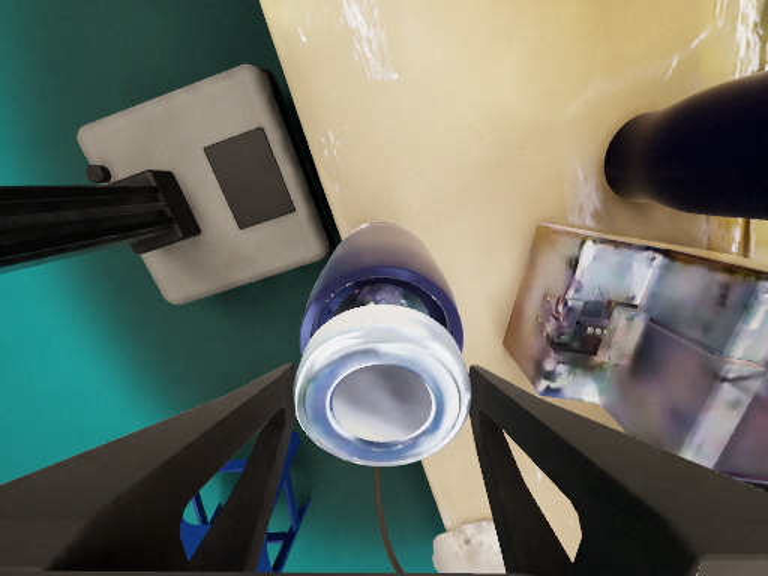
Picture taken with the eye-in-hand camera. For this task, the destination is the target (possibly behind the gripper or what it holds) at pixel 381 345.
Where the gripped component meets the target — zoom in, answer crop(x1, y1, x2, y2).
crop(250, 160, 570, 480)
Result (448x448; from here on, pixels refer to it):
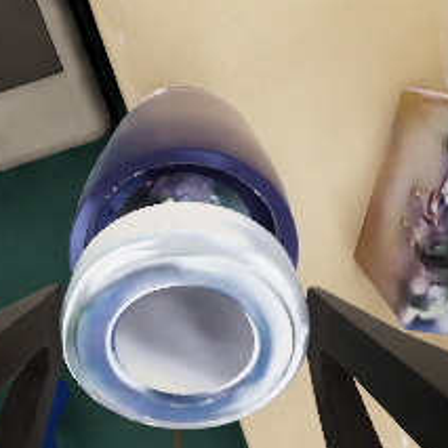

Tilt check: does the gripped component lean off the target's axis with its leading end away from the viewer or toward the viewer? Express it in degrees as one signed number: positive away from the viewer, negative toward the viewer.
-6

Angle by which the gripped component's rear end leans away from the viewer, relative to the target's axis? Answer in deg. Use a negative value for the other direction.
+6

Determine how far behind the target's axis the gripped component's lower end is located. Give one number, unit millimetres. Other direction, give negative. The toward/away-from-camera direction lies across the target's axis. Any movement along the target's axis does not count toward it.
+1

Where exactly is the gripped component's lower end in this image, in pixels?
[185, 304]

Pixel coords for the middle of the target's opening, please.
[184, 259]

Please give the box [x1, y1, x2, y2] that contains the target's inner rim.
[84, 163, 283, 342]

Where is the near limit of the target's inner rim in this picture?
[184, 163]

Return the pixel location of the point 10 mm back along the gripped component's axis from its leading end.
[184, 330]

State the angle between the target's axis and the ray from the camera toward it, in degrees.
27

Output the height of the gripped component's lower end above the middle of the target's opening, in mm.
24

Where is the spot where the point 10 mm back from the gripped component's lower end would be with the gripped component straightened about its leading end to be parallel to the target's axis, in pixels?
[184, 326]

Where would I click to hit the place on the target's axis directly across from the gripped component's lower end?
[184, 301]
